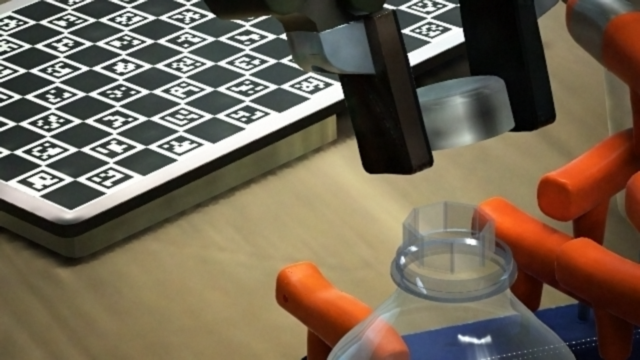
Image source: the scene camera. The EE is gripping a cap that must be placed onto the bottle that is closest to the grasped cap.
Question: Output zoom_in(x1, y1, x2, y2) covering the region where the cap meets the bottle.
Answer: zoom_in(380, 0, 640, 260)
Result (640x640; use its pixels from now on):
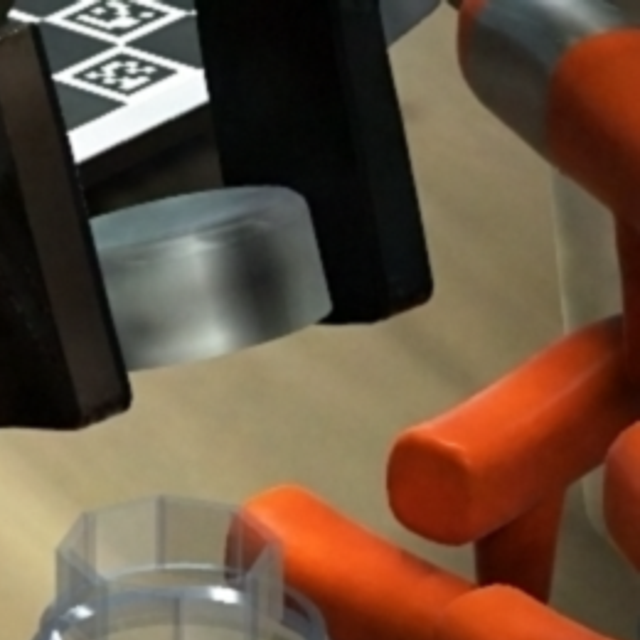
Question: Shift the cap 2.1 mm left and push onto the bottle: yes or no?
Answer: No. Swing the cap's upper end 12.6 degrees right and 15.2 degrees closer to the camera, pivoting on its lower end. Then make that move, and slide it straight on.
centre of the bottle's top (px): (170, 545)
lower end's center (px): (194, 335)
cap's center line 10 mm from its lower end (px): (171, 232)
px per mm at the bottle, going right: 10.5
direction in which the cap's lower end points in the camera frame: [0.22, 0.96, 0.17]
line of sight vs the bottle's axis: 62.8 degrees
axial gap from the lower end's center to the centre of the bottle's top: 22.9 mm
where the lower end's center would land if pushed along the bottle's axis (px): (192, 553)
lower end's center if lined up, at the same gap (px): (171, 328)
